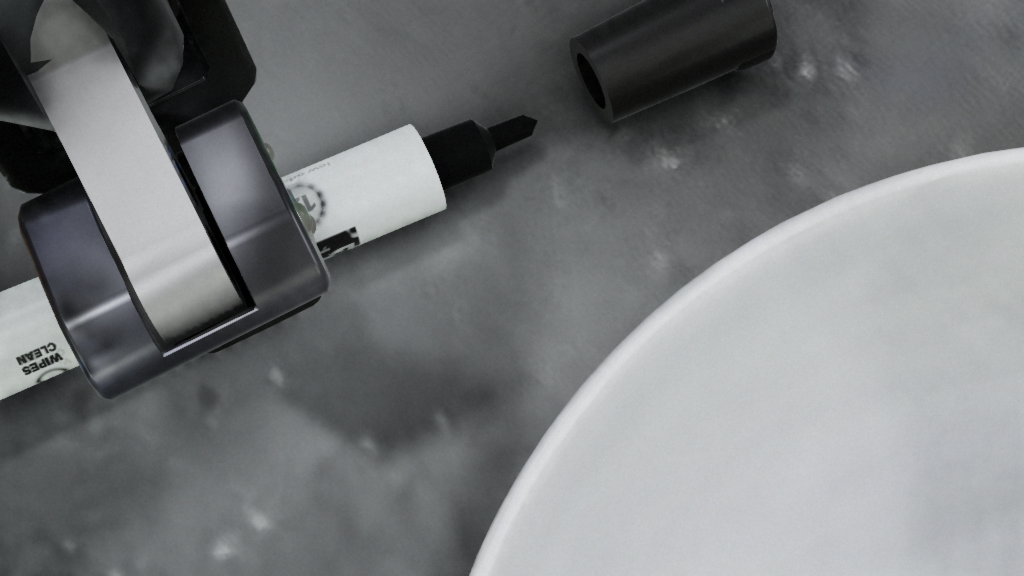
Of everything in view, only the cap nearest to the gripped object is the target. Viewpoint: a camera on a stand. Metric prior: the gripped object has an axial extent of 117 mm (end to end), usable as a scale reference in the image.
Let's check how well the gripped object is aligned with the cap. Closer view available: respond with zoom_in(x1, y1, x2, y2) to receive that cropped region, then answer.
zoom_in(370, 0, 660, 290)
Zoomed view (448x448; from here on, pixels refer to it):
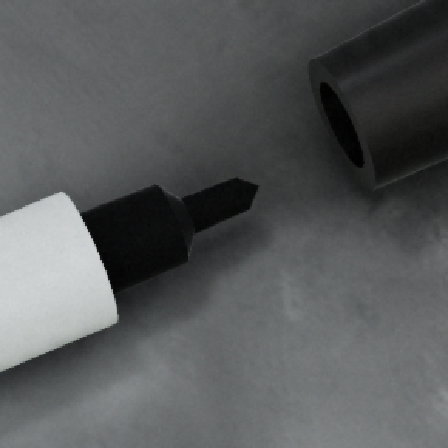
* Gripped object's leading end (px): (259, 186)
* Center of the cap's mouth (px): (341, 125)
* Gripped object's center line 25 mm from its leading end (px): (55, 271)
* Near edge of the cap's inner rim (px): (351, 120)
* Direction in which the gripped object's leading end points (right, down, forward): [0.90, -0.39, 0.17]
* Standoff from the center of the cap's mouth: 10.8 mm
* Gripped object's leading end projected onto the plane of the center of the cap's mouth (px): (344, 145)
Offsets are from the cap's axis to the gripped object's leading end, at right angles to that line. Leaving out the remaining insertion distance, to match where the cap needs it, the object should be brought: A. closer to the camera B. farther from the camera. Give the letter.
A
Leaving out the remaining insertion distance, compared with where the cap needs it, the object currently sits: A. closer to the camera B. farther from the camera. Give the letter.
B
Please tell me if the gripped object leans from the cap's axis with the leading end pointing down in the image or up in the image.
Down
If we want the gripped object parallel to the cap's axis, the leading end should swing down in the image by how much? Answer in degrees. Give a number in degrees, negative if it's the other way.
-3
